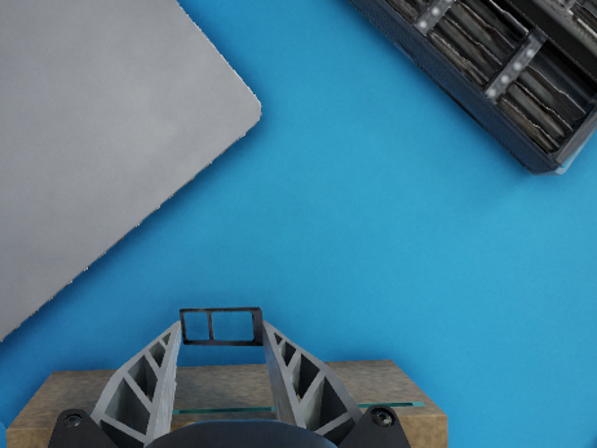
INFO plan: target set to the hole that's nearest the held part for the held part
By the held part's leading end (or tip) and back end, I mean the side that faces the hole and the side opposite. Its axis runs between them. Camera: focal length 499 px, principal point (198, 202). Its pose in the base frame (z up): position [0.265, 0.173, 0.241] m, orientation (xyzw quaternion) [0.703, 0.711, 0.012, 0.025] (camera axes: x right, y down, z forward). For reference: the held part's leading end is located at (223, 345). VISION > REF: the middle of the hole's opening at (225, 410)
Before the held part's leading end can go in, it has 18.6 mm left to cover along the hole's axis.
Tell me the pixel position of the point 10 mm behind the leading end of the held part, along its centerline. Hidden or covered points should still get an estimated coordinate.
(222, 318)

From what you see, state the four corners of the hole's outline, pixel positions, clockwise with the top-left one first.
(179, 410), (271, 407), (272, 410), (178, 413)

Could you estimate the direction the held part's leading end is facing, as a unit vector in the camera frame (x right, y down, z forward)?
[0.05, 1.00, 0.06]

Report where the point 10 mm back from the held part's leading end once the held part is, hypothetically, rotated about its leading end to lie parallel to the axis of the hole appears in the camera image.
(222, 318)

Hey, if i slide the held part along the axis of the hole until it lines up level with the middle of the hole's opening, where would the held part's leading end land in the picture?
(225, 393)

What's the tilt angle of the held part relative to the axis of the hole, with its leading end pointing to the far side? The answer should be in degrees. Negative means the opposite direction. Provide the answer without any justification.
1

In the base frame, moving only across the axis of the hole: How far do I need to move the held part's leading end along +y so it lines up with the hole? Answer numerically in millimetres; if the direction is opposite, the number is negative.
-0.6

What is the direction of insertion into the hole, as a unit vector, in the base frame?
[1.00, 0.05, 0.00]

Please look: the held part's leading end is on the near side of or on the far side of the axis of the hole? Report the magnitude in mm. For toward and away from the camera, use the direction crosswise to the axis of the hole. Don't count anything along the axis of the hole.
far side, 13.1 mm

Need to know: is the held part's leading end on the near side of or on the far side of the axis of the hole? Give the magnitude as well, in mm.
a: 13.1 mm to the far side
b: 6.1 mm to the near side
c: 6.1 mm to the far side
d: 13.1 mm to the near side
a

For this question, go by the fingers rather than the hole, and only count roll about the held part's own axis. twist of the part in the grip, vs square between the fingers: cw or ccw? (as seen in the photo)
cw

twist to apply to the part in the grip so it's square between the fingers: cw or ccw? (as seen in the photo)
ccw

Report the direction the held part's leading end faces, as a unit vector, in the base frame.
[1.00, 0.06, -0.01]

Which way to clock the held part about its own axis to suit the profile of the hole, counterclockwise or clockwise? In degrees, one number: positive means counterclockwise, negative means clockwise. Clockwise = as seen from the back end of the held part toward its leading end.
10
